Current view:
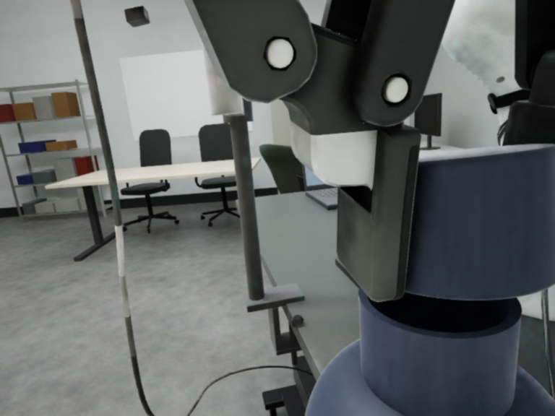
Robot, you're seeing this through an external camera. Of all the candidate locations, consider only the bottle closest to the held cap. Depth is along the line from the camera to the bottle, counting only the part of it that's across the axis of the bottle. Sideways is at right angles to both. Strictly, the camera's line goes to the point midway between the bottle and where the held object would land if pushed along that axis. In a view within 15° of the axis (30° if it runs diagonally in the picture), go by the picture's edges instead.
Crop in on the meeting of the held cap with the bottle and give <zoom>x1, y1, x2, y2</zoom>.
<zoom>255, 80, 555, 380</zoom>
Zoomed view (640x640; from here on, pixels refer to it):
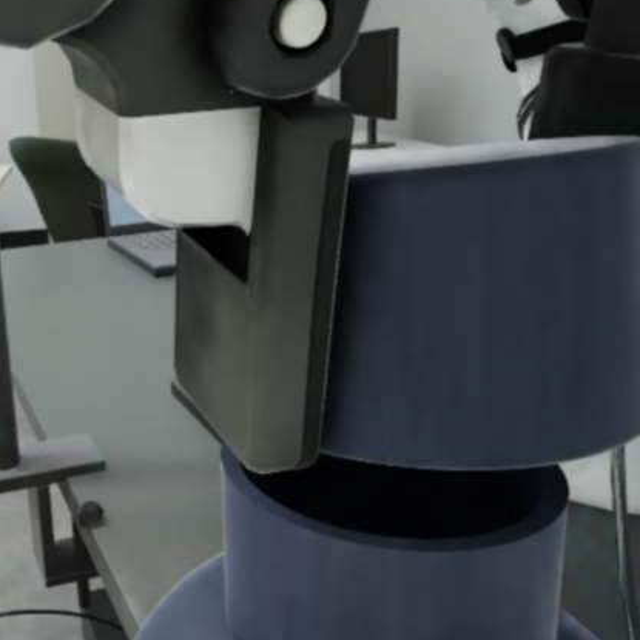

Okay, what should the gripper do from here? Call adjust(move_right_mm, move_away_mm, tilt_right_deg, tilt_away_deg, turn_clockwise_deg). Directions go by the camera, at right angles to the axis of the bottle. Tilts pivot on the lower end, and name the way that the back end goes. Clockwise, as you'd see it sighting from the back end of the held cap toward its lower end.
adjust(-4.8, -4.7, 4, -5, 0)

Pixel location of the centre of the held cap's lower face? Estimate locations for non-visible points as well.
[427, 399]

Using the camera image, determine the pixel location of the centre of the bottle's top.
[380, 457]

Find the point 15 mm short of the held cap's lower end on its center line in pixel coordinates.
[421, 273]

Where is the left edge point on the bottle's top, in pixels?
[222, 438]

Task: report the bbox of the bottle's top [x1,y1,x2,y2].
[220, 394, 568, 551]

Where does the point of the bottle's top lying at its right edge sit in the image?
[569, 480]

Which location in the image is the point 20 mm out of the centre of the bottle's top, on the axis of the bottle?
[384, 292]

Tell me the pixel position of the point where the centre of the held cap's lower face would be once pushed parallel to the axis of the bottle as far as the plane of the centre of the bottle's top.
[425, 444]
